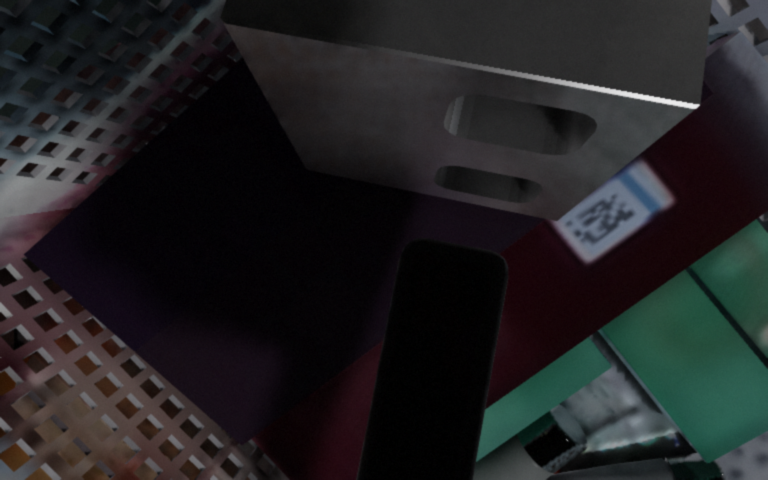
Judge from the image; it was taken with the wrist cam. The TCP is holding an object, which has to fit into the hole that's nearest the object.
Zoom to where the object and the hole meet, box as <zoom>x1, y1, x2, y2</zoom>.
<zoom>260, 10, 730, 480</zoom>
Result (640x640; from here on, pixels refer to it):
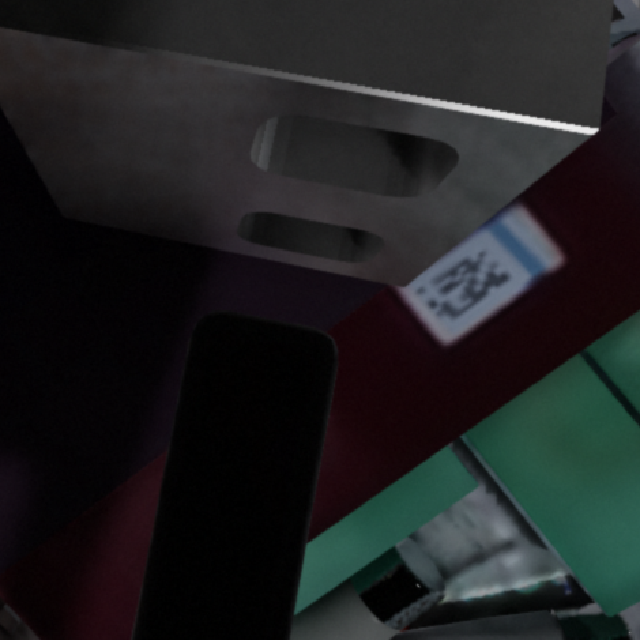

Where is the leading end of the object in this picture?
[266, 322]

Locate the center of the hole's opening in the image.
[307, 238]

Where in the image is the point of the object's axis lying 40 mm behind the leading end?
[219, 575]

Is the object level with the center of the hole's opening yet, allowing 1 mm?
No

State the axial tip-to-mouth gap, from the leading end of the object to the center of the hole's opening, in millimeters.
16.9 mm

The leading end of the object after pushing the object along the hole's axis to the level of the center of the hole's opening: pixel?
[285, 226]

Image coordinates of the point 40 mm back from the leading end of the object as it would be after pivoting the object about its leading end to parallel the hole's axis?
[214, 574]

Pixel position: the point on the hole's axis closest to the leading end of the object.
[288, 332]

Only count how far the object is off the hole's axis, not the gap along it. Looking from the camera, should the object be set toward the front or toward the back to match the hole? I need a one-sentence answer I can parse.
It should be set toward the back.

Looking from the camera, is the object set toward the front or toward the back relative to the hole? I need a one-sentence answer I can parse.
It is set toward the front.

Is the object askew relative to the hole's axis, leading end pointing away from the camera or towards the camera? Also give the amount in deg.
0°

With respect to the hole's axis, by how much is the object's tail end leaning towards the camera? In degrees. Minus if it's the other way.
0

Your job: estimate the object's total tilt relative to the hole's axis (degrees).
1°
